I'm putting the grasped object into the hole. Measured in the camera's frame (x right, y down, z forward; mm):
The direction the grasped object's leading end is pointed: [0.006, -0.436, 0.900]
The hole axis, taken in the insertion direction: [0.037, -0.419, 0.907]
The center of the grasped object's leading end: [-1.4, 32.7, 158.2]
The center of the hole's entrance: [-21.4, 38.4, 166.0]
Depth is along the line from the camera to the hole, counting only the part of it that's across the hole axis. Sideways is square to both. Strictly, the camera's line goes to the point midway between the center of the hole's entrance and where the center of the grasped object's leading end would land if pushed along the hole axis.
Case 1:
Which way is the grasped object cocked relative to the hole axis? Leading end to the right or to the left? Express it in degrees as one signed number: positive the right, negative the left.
-2
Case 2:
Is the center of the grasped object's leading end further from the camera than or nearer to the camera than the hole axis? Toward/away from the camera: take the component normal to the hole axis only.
Nearer
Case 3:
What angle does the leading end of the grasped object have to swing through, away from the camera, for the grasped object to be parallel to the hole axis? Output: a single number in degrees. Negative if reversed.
1
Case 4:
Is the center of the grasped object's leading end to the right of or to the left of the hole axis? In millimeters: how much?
Right, 19 mm
